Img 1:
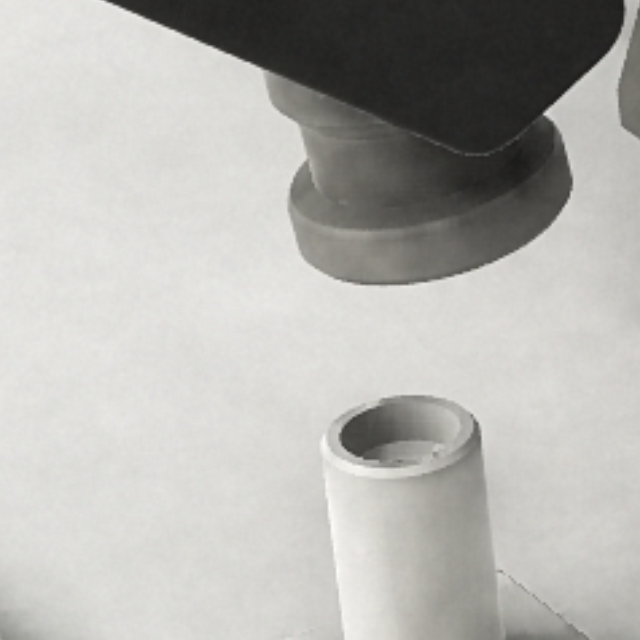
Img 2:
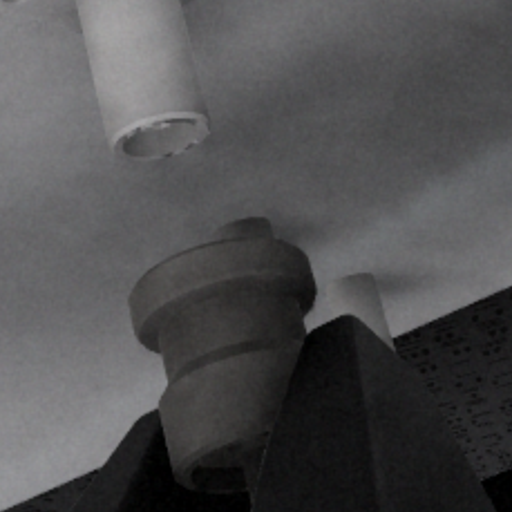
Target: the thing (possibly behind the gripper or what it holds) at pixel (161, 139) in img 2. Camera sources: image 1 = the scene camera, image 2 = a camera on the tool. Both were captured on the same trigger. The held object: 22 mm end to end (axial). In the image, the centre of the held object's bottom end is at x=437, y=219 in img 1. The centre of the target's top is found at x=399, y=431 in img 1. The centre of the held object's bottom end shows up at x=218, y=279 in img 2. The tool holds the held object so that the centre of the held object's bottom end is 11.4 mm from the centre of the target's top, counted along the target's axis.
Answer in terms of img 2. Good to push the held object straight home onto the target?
No. Tilt the held object's back end 8° farther from the camera, pivoting on its leading end. Shift the held object 0.0017 m left and 0.0029 m closer to the camera. Then push it straight on.
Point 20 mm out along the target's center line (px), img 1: x=358, y=89
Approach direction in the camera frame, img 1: [0.10, 0.88, 0.47]
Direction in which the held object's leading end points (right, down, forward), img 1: [0.23, 0.87, 0.44]
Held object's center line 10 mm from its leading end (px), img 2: x=247, y=397
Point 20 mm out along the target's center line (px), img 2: x=219, y=380
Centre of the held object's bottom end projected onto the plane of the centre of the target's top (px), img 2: x=185, y=148
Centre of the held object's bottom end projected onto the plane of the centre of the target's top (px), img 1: x=459, y=414
